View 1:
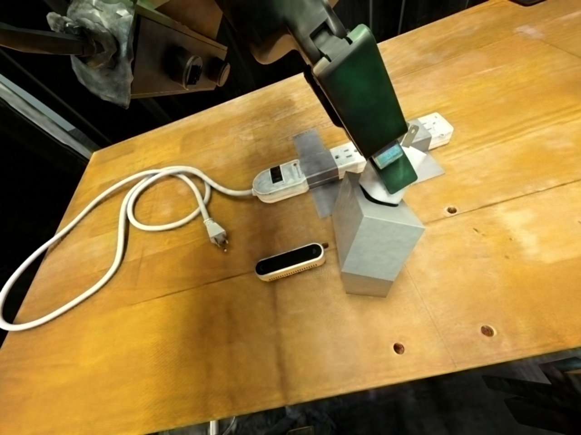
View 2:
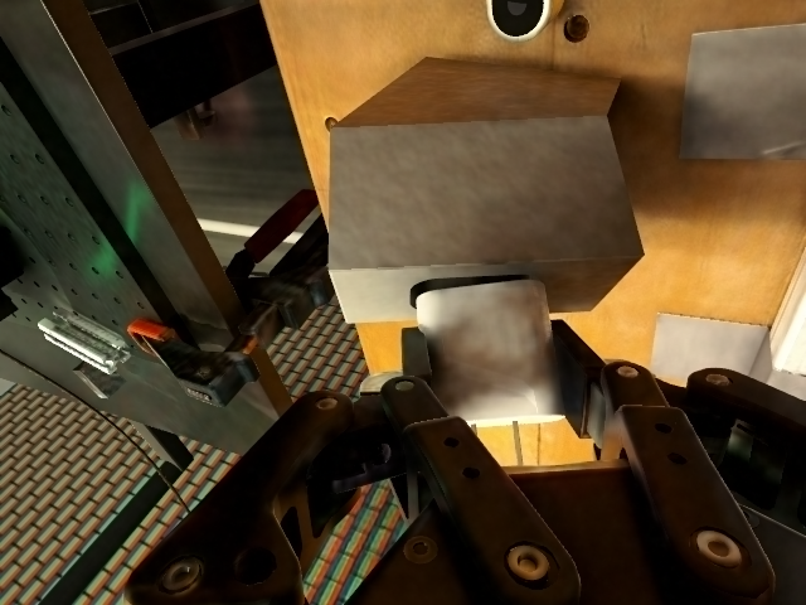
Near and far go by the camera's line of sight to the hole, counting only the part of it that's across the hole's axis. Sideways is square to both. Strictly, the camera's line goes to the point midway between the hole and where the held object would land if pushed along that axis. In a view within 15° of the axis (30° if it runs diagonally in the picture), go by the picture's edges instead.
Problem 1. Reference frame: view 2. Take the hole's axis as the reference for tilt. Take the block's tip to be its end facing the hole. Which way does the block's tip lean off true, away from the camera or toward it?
Toward

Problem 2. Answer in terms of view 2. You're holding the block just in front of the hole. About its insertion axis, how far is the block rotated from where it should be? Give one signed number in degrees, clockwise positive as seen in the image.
-10°

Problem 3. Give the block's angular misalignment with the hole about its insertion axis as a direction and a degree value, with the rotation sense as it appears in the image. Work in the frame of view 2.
anticlockwise 10 deg

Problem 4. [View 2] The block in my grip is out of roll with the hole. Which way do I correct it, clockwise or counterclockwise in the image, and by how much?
Clockwise, by 10°.

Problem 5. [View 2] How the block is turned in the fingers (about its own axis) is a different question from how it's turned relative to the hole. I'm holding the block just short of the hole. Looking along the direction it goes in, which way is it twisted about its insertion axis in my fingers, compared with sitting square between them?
Counterclockwise

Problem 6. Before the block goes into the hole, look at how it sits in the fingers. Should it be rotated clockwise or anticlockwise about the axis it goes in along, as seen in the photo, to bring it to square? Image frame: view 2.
It should be rotated clockwise.

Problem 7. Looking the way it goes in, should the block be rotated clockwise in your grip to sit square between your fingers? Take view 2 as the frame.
Yes

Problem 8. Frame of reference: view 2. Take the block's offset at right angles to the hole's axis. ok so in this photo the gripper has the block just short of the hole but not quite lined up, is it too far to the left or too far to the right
too far to the right
